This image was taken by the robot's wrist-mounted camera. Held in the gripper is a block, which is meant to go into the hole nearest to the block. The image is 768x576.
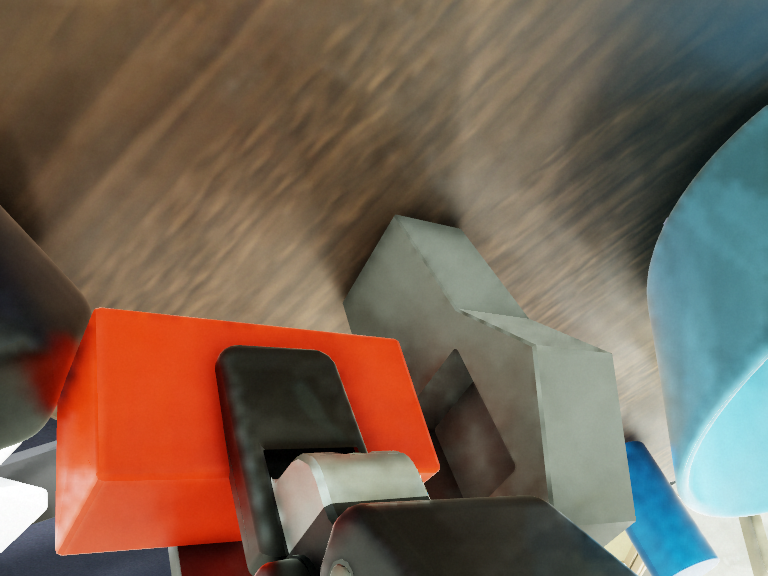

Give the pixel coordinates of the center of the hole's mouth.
[447, 445]
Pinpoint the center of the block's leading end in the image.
[383, 435]
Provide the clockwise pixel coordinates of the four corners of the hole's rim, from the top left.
[455, 346], [517, 468], [439, 548], [393, 428]
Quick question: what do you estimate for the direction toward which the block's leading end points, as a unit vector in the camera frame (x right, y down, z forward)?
[0.83, 0.13, 0.55]
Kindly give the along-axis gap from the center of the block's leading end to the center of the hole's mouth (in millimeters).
14.4
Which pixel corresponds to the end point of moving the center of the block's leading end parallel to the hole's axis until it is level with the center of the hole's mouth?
[439, 436]
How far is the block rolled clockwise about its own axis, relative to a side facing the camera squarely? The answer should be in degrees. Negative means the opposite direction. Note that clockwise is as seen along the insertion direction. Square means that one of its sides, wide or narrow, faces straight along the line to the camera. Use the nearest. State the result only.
-29
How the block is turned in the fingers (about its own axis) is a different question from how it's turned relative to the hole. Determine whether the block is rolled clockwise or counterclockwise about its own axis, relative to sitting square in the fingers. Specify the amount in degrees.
7° clockwise
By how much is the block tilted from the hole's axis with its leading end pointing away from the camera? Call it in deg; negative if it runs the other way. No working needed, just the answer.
1
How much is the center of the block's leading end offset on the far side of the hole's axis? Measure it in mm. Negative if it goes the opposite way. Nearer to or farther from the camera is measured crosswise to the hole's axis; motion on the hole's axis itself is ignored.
2.9
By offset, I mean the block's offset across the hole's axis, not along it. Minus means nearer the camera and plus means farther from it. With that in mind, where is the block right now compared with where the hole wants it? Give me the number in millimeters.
+2.9 mm
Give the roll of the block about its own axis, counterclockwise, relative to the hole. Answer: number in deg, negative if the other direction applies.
-7
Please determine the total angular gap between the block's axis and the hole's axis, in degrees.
1
